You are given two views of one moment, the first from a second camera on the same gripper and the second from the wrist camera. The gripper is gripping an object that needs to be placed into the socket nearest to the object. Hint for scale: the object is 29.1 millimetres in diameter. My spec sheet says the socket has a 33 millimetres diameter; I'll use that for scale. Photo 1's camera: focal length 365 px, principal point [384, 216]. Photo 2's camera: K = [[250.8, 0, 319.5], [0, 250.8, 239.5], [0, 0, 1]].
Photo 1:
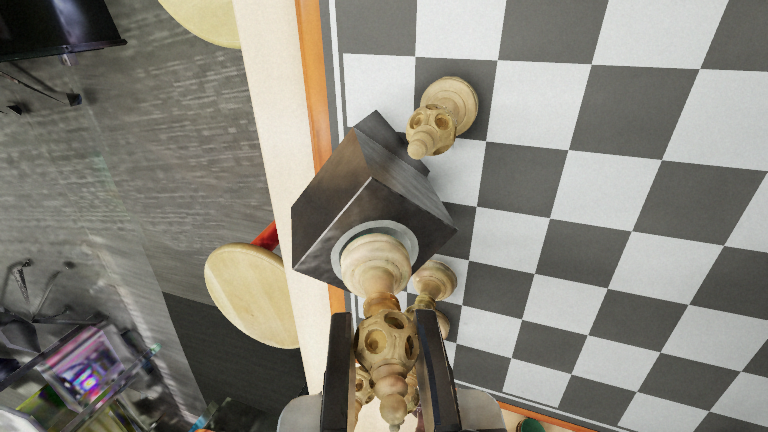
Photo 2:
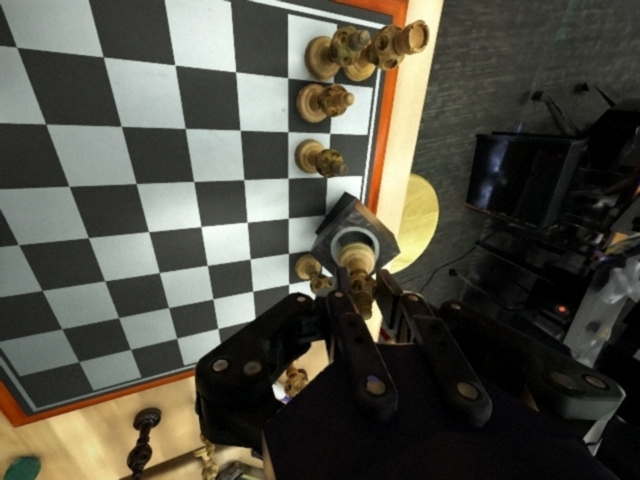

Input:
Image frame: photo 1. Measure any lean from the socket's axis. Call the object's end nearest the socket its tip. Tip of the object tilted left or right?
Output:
Right

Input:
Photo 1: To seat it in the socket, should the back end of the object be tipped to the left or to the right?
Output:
right

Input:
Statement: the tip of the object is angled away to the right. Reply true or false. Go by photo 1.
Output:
true

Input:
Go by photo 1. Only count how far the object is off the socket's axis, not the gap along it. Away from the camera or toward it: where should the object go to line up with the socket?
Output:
Away from it

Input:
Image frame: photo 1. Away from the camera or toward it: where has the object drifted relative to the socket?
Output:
Toward it

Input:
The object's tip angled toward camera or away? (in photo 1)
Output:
away
